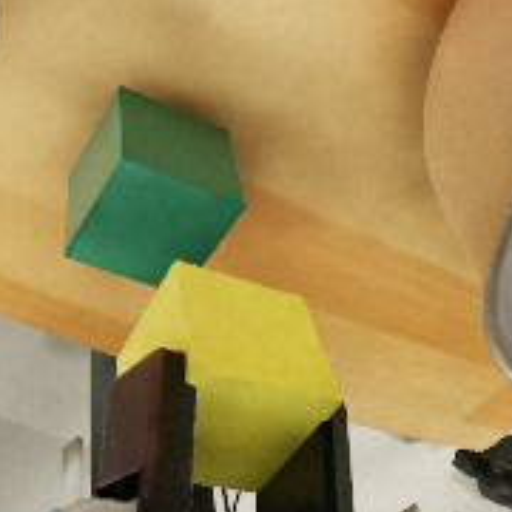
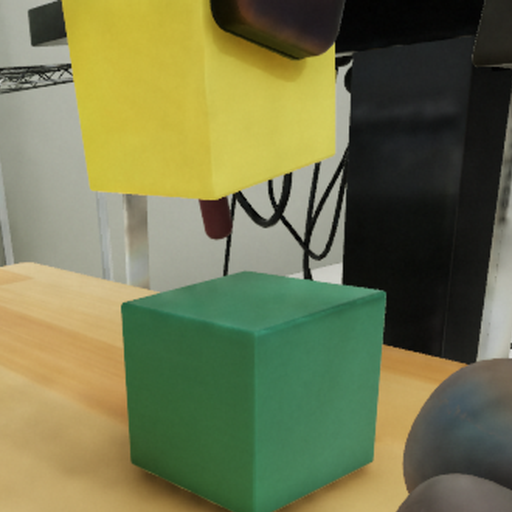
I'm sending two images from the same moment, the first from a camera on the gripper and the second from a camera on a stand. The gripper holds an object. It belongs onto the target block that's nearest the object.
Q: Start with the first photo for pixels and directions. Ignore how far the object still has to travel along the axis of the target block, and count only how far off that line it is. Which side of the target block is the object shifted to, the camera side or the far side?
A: The far side, 12.7 mm.
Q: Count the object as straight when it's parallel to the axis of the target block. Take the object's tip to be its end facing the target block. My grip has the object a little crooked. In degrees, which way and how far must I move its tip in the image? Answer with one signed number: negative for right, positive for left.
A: -2°
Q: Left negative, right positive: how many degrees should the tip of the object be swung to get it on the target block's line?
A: 2°
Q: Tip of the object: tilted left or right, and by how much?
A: Left by 2°
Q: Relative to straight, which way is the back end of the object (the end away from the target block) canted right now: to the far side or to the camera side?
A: Camera side
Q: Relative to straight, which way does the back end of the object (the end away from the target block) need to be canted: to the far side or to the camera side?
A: Far side
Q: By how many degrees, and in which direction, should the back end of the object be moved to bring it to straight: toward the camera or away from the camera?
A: 6°, away from the camera
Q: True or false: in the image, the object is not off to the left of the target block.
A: True
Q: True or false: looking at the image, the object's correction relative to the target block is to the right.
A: False
